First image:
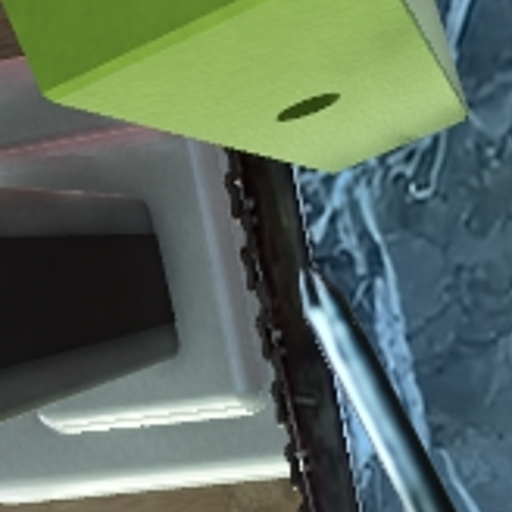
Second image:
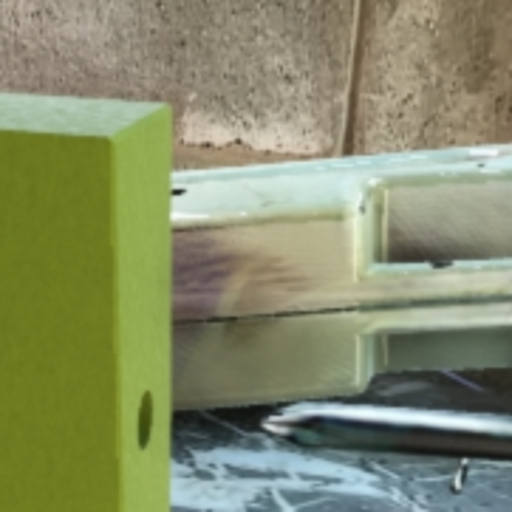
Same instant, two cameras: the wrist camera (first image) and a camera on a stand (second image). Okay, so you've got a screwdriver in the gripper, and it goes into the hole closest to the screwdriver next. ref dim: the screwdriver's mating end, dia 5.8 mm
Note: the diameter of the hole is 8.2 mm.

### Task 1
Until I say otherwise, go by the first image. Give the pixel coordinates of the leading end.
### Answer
(303, 264)

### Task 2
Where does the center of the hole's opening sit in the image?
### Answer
(308, 107)

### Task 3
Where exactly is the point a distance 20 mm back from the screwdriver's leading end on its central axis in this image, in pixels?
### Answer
(380, 412)

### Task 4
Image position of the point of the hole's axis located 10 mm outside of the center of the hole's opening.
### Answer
(338, 192)

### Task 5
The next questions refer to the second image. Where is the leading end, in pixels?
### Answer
(260, 421)

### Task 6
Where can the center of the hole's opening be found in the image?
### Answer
(145, 420)

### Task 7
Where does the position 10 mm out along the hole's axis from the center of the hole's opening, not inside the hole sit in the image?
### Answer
(217, 428)

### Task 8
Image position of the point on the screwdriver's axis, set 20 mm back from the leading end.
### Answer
(419, 432)

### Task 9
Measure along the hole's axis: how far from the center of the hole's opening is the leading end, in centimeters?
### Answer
1.66 cm

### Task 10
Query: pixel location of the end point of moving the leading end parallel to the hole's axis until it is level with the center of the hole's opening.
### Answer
(133, 408)

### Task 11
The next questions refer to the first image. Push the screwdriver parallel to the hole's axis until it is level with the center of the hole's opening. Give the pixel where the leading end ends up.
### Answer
(250, 123)

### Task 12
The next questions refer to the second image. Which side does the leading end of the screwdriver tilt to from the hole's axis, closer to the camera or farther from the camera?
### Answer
Closer

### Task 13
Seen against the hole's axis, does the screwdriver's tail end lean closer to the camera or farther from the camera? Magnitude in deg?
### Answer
7° farther

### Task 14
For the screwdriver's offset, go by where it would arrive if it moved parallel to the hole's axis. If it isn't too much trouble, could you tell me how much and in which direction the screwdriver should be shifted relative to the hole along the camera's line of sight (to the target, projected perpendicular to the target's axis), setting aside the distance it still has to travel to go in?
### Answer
7.3 mm away from the camera

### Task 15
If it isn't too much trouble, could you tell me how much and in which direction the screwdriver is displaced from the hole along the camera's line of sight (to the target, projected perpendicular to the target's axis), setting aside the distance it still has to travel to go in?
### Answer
7.3 mm toward the camera
